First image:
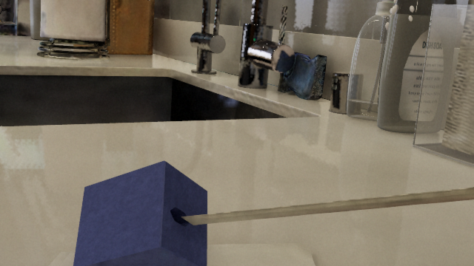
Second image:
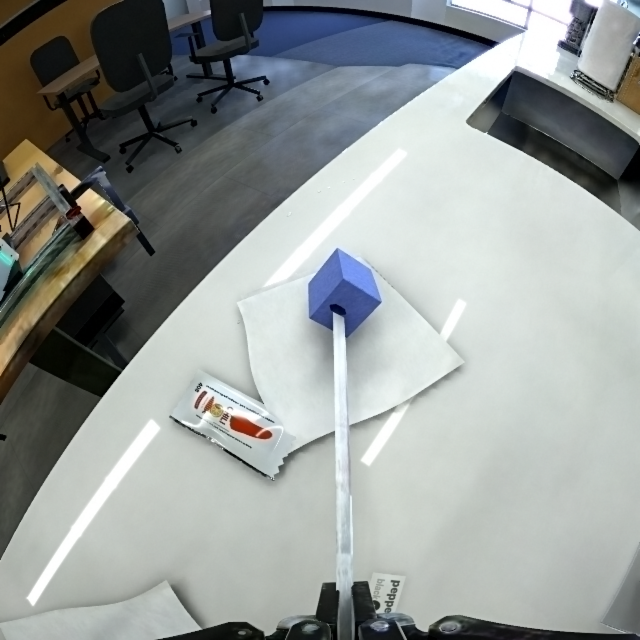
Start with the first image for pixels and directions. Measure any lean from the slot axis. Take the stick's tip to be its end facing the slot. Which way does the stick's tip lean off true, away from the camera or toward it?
Away
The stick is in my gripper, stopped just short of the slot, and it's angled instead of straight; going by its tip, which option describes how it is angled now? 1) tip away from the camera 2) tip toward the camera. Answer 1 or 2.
1
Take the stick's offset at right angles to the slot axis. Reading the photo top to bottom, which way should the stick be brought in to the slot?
Toward the top
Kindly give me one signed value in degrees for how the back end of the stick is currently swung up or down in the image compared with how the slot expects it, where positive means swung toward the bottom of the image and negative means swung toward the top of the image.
+8°
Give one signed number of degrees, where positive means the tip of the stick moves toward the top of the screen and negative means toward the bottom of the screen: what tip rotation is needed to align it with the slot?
-8
